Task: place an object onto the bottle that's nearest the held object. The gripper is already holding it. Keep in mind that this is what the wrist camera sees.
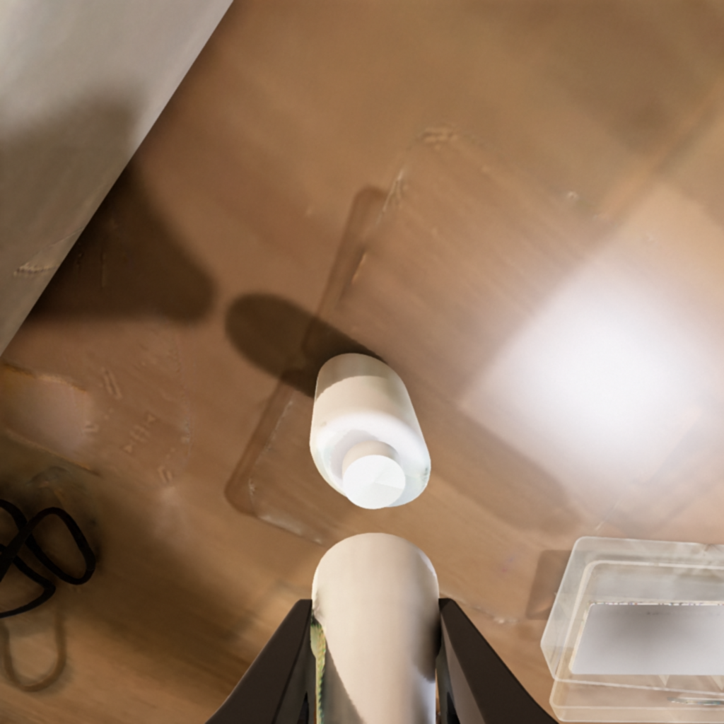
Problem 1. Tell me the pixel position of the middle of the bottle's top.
(373, 482)
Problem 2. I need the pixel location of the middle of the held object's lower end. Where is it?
(375, 581)
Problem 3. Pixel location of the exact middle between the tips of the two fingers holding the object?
(375, 624)
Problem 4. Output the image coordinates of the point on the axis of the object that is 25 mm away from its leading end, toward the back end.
(374, 697)
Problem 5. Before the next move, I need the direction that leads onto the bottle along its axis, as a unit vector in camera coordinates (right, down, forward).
[-0.04, -0.32, 0.95]
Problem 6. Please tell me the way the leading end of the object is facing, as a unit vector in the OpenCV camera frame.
[0.03, -0.33, 0.94]
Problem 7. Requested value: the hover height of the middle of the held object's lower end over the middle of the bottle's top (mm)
32.2 mm
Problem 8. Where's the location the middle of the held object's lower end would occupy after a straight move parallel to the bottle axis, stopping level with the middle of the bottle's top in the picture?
(367, 492)
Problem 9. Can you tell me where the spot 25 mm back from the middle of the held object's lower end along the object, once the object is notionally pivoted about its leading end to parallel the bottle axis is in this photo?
(385, 696)
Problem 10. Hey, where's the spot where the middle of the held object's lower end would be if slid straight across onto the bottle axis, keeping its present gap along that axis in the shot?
(383, 570)
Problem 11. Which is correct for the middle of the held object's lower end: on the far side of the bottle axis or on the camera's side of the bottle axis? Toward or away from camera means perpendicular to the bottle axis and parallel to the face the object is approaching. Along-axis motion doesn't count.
far side
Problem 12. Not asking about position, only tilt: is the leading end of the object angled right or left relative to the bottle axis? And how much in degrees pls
right, 4°
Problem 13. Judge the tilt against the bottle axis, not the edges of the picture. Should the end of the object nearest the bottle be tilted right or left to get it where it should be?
left
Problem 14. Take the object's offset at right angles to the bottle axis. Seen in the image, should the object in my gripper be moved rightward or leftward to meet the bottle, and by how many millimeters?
Rightward, 1.9 mm
